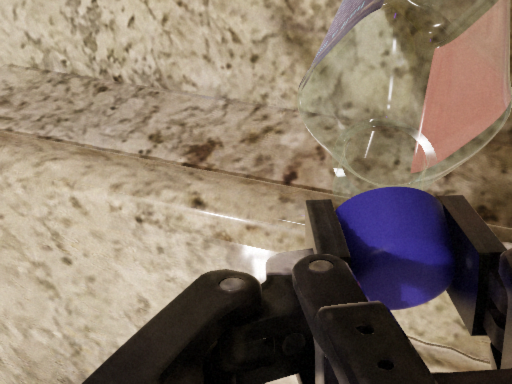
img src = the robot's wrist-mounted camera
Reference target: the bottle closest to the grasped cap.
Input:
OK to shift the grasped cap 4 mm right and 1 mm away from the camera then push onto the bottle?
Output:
Not yet. That move goes the wrong way. Swing the grasped cap's back end 18.8° left and 7.8° towards the camera, pivoting on its leading end. Move the grasped cap 4 mm left and 1 mm away from the camera. Then push it straight on.
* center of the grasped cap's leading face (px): (385, 222)
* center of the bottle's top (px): (375, 193)
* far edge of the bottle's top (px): (368, 224)
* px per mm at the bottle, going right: 3.5
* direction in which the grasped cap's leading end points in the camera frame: [-0.02, -0.76, 0.64]
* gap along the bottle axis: 13 mm
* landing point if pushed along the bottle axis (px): (391, 193)
